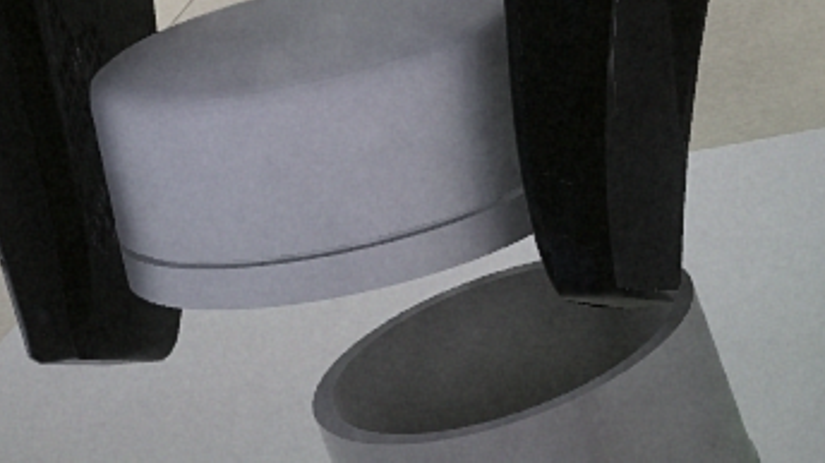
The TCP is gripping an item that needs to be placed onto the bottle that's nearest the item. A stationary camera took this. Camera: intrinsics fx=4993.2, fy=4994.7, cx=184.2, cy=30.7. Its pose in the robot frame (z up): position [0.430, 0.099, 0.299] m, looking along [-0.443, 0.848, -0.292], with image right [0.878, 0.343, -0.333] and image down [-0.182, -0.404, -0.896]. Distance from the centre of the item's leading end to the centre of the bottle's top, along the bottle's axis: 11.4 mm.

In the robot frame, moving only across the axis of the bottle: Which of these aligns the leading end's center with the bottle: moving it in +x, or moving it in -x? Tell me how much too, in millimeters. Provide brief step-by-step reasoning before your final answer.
Move right ≈ 8.2 mm, along [0.90, 0.44, 0.00]
Move away from the camera ≈ -6.9 mm, along [-0.44, 0.90, 0.00]
x: 8.2 × 0.9 + -6.9 × -0.44 = 10.4 mm
So: +x, 10.4 mm
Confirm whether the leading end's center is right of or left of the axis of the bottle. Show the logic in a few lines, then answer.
Leading end at (354, 229), bottle at (501, 345)
Gap along the axis ≈ 11.4 mm
Pushed straight on, it lands at (398, 349)
Its miss has a component of 98.6 px left
Scale that way ≈ 11.97 px/mm
Offset = 98.6 / 11.97 = 8.2 mm
So: left
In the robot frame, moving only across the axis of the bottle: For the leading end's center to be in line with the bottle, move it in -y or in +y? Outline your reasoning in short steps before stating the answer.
Move right ≈ 8.2 mm, along [0.90, 0.44, 0.00]
Move away from the camera ≈ -6.9 mm, along [-0.44, 0.90, 0.00]
y: 8.2 × 0.44 + -6.9 × 0.9 = -2.6 mm
So: -y
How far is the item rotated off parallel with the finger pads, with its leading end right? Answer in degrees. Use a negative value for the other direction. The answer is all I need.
0
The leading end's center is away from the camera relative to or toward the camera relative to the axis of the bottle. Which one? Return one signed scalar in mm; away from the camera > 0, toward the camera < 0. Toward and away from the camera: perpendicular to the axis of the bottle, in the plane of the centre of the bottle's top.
6.9
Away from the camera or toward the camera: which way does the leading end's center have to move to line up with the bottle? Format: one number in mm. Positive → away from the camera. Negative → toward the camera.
-6.9
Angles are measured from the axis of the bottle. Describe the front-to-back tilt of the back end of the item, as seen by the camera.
Leaning away from the camera
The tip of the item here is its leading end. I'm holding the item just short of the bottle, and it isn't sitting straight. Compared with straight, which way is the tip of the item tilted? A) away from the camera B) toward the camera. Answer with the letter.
B
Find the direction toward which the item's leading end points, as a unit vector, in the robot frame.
[-0.07, -0.13, -0.99]
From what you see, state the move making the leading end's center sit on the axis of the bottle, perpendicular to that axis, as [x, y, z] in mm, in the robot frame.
[10.4, -2.6, 0.0]
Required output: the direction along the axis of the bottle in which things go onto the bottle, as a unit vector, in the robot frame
[0.00, 0.00, -1.00]
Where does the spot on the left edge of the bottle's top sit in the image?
(311, 413)
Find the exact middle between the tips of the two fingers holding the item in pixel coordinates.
(346, 314)
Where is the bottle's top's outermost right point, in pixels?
(692, 276)
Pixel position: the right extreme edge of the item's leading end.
(581, 177)
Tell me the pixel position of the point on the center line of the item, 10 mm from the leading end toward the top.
(329, 116)
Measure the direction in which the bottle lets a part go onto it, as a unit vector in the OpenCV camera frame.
[0.33, 0.90, 0.29]
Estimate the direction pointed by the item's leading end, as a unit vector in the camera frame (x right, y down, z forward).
[0.22, 0.95, 0.21]
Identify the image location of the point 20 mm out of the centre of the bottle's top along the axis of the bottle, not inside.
(424, 130)
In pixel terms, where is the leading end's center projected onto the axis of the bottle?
(458, 222)
